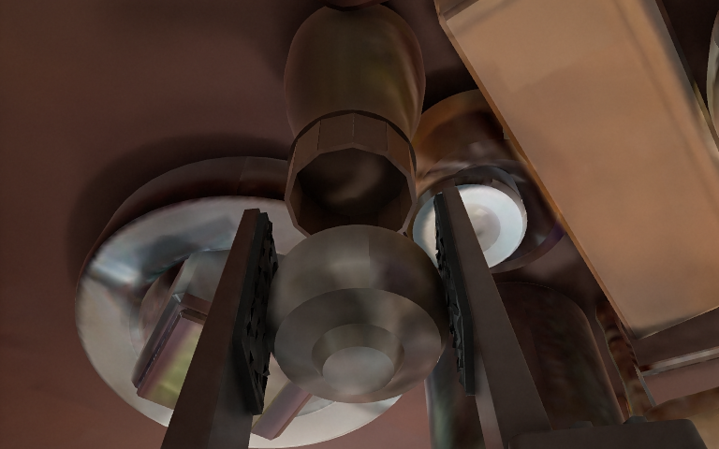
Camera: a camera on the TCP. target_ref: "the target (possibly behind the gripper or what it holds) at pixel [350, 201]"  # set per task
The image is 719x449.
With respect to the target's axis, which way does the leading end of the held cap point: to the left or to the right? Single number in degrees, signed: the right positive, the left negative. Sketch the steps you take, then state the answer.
Leading end at (356, 290)
20 mm back along its center line: (357, 350)
If it were straight, that would be at (355, 348)
The difference has a component of 2.3 px to the right
At about 4.47 px/mm, that's 2.3 / 4.47 = 0.5 mm
Its tail end leans asin(0.5 / 20) = 1° that way, so its leading end points to the left
Answer: -1
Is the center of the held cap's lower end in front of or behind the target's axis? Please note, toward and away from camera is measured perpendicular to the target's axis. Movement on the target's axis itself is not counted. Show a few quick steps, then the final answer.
Leading end at (356, 290), target at (350, 201)
Gap along the axis ≈ 30.1 mm
Pushed straight on, it lands at (357, 219)
Its miss has a component of 18.2 px away from the viewer
Scale that way ≈ 2.95 px/mm
Offset = 18.2 / 2.95 = 6.2 mm
Answer: Behind
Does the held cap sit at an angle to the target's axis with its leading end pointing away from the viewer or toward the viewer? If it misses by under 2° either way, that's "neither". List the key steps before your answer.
If it were straight, the held cap would be seen about 41° from end-on
It's seen about 42° from end-on
Its tail end leans 42 - 41 = 1° away from the viewer, so its leading end points toward the viewer
Answer: neither
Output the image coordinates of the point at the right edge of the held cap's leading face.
(439, 290)
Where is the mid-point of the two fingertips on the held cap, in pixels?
(355, 237)
